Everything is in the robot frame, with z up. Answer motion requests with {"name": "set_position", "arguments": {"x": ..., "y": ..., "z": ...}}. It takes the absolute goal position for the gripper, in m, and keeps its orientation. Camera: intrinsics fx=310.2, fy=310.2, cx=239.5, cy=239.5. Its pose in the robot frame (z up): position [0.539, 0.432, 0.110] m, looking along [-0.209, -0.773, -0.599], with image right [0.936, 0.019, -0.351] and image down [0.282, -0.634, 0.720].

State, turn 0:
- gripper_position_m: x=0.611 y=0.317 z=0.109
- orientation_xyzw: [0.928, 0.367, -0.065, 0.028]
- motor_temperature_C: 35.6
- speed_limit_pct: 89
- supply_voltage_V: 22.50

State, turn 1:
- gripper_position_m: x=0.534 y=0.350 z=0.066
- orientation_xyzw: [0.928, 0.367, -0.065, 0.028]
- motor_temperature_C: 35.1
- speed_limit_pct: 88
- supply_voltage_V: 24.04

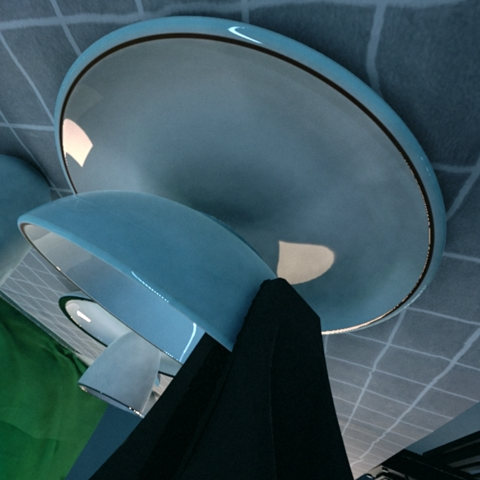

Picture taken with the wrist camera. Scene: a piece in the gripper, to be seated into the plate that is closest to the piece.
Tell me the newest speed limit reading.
88%

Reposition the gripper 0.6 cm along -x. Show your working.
Now at x=0.534 y=0.350 z=0.066
Move by x=-0.006 y=0.000 z=0.000
x: 0.534 - 0.006 = 0.528
y: 0.350 + 0.000 = 0.350
z: 0.066 + 0.000 = 0.066
Answer: {"name": "set_position", "arguments": {"x": 0.528, "y": 0.350, "z": 0.066}}

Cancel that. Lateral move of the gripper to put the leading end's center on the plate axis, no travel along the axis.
{"name": "set_position", "arguments": {"x": 0.534, "y": 0.350, "z": 0.066}}
